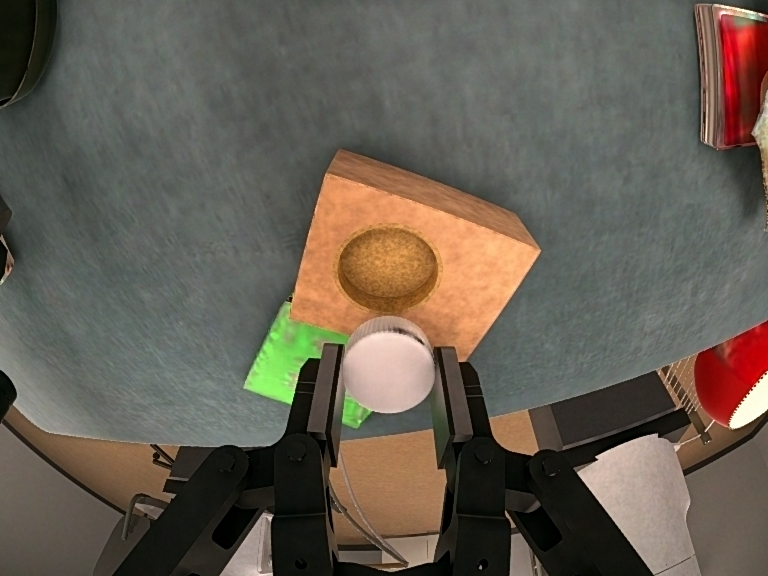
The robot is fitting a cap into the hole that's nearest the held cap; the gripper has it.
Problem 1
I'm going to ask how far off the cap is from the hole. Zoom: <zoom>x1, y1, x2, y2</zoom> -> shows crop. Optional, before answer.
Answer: <zoom>230, 240, 480, 490</zoom>
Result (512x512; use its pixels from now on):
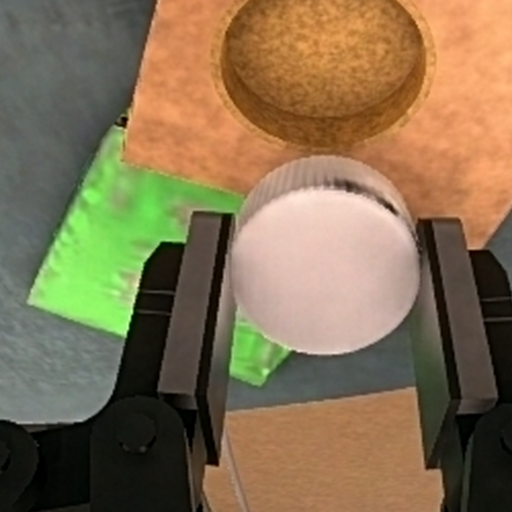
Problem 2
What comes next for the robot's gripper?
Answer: Swing the cap's tail end 21° further from the camera, pivoting on its leading end. Move the cap 23.5 mm nearer to the camera. Then slide it straight in.
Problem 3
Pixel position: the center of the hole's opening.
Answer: (323, 67)
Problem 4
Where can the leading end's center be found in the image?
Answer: (324, 235)
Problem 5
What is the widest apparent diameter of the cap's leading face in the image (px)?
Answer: 175 px
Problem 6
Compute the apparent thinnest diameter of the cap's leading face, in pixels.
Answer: 156 px
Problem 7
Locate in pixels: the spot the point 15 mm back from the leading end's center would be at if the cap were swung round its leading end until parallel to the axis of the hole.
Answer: (324, 300)
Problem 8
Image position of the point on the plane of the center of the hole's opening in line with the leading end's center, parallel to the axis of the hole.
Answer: (324, 164)
